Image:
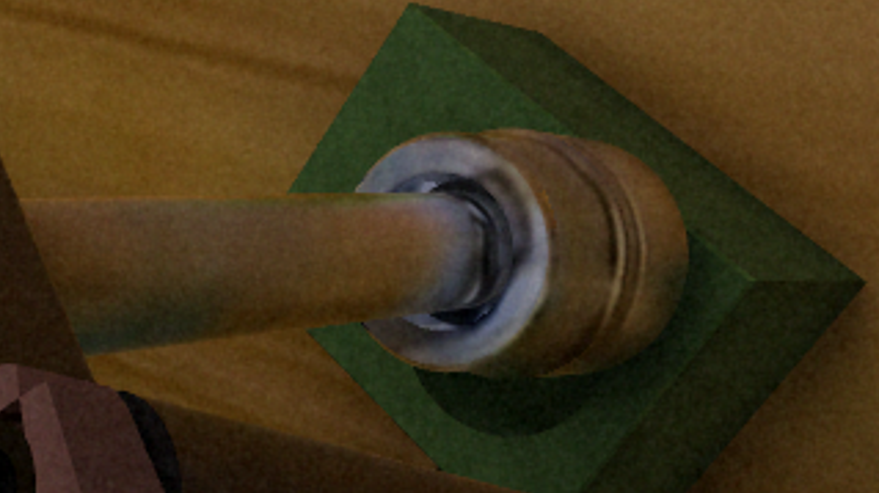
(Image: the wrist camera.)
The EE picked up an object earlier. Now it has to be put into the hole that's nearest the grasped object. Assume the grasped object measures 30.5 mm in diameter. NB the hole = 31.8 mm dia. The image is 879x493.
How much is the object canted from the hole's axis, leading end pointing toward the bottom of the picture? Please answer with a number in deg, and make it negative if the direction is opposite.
0

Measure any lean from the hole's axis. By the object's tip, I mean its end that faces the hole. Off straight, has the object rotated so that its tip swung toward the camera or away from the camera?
Away from the camera

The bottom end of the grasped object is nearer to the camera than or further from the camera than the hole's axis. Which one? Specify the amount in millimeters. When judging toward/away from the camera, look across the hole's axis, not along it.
12 mm nearer
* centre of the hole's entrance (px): (503, 320)
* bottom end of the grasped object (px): (573, 255)
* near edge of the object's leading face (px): (691, 255)
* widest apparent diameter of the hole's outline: 233 px
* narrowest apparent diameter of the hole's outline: 208 px
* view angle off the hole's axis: 30°
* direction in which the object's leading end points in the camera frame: [0.67, 0.03, 0.75]
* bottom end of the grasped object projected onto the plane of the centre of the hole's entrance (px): (587, 256)
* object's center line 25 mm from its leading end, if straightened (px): (472, 252)
